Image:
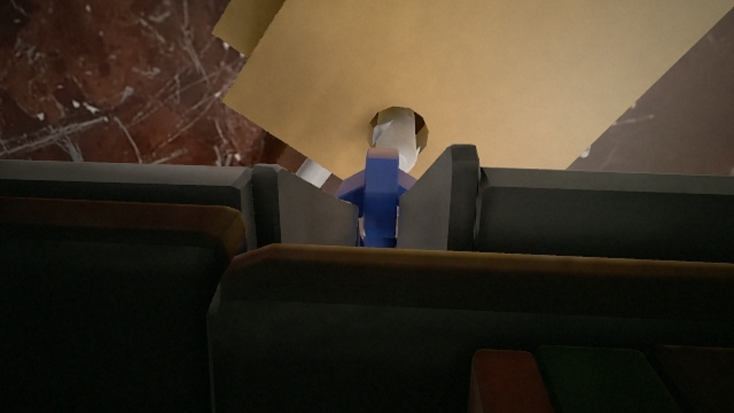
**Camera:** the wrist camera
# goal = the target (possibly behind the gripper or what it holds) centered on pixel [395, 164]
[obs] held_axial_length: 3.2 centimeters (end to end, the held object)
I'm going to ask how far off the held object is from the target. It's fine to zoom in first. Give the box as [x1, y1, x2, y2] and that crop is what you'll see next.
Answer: [270, 150, 460, 340]
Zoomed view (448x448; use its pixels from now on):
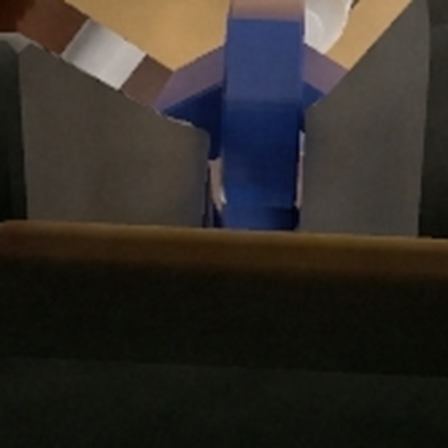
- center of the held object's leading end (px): x=264, y=158
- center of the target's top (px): x=296, y=32
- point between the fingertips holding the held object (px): x=258, y=234
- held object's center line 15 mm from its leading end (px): x=259, y=223
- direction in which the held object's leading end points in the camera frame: [0.05, -0.31, 0.95]
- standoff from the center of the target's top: 15 mm
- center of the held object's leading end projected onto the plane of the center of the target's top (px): x=268, y=70
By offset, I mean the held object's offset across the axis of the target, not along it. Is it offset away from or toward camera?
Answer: Away
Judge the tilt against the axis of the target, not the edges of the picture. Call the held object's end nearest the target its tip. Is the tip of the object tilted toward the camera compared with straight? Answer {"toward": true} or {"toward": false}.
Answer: {"toward": false}
